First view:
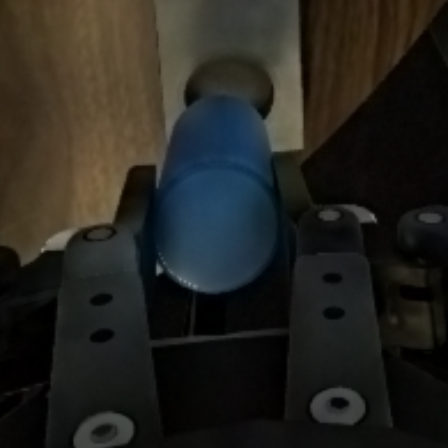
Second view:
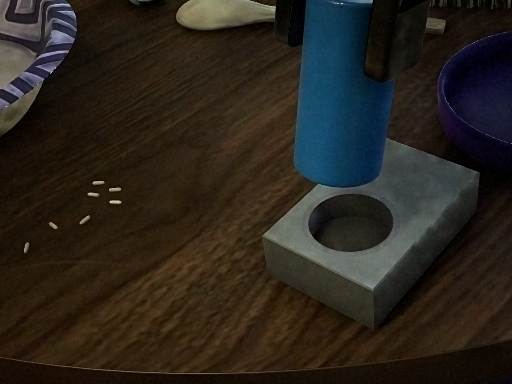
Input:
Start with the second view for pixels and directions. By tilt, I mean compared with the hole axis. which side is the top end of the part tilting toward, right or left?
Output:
right

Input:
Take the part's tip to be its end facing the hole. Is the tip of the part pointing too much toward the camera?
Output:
Yes

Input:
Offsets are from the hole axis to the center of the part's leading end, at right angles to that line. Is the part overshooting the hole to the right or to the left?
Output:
left
